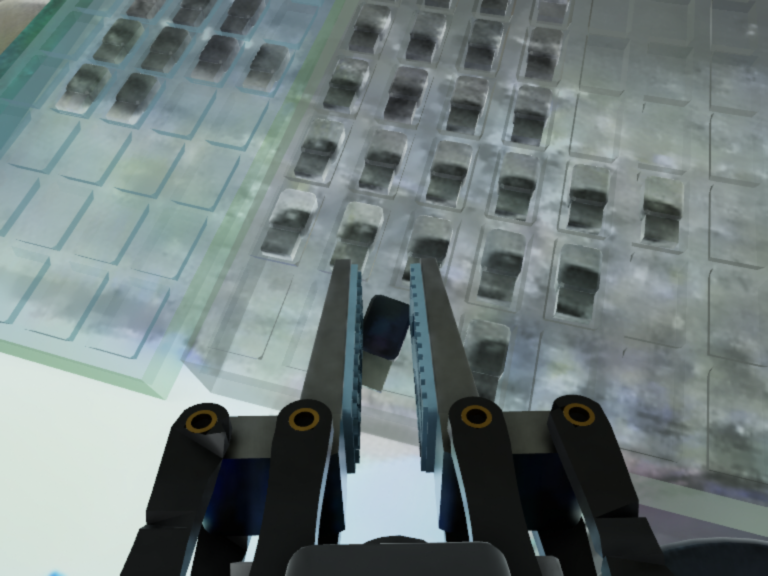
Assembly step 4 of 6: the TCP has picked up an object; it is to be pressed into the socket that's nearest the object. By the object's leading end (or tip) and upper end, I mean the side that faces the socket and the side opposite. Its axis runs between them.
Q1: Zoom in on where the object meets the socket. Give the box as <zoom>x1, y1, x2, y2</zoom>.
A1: <zoom>270, 240, 480, 450</zoom>
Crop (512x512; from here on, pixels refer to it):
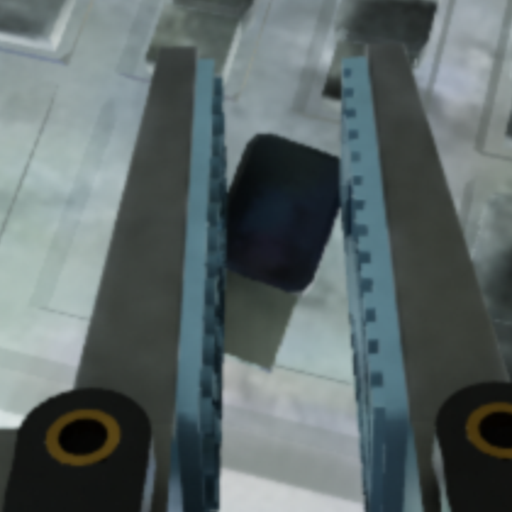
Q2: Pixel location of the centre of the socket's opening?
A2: [319, 253]
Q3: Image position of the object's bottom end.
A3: [267, 255]
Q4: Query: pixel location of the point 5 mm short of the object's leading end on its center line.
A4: [266, 248]
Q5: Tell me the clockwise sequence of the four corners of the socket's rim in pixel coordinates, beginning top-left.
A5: [283, 132], [415, 161], [359, 386], [217, 351]
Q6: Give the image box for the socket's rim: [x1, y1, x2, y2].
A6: [217, 132, 415, 386]
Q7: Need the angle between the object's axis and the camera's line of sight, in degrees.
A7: 11
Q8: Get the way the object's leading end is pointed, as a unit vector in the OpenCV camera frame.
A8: [0.01, 0.28, 0.96]
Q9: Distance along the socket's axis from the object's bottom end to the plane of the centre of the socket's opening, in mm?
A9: 8.1 mm
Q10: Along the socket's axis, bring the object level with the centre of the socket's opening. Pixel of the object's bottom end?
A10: [269, 279]
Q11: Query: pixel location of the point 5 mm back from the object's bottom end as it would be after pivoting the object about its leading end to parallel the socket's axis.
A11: [265, 240]
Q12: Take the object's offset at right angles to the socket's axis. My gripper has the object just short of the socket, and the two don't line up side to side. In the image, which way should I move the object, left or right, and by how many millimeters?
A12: Right, 7.2 mm
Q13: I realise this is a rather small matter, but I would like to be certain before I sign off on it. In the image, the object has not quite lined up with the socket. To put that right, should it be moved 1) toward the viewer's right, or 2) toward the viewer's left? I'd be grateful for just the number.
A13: 1
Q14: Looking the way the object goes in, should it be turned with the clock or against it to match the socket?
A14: Against it
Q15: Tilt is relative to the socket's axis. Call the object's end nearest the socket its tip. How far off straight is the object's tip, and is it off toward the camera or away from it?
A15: 13°, away from the camera
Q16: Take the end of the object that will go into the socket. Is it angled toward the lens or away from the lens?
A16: Away from the lens
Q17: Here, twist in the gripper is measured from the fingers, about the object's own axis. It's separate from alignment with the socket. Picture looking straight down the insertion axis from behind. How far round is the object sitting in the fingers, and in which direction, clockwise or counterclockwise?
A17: 21° clockwise
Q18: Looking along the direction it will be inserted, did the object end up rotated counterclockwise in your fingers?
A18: No
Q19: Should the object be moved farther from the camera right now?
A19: Yes
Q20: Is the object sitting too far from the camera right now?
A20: No
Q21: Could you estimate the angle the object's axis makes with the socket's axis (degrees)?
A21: 13
